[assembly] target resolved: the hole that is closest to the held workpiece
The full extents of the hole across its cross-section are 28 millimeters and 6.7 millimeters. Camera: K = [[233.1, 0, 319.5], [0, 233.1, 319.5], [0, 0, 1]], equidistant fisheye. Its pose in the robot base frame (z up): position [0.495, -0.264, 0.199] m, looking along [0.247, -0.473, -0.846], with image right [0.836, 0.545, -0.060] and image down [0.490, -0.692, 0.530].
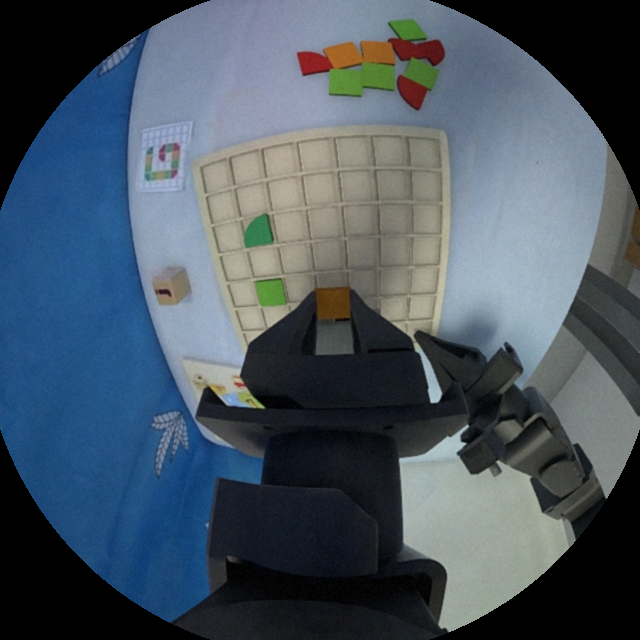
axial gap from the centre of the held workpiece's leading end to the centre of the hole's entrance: 8 mm
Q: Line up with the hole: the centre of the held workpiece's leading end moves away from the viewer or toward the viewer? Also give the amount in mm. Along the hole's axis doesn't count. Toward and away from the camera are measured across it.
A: 6 mm away
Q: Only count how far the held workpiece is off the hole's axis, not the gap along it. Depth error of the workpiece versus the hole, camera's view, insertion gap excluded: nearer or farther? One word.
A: nearer
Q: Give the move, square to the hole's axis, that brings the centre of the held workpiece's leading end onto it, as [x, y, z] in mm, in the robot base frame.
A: [9.1, 9.2, -6.0]
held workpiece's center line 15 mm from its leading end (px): (333, 301)
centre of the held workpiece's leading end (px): (334, 316)
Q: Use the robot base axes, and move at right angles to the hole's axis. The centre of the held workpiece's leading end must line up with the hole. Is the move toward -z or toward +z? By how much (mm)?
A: 6 mm -z
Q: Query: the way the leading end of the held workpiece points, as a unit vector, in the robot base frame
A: [0.61, -0.76, -0.21]
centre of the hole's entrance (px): (351, 317)
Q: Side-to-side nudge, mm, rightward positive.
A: 13 mm
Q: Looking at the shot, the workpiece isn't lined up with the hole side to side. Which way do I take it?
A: Right
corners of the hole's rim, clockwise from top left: (334, 315), (368, 313), (369, 319), (333, 321)
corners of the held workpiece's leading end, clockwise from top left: (317, 315), (351, 313), (351, 317), (317, 319)
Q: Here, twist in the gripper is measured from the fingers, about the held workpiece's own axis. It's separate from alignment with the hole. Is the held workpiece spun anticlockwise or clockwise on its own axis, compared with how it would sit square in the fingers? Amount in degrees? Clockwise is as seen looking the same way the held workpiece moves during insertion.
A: 0 degrees
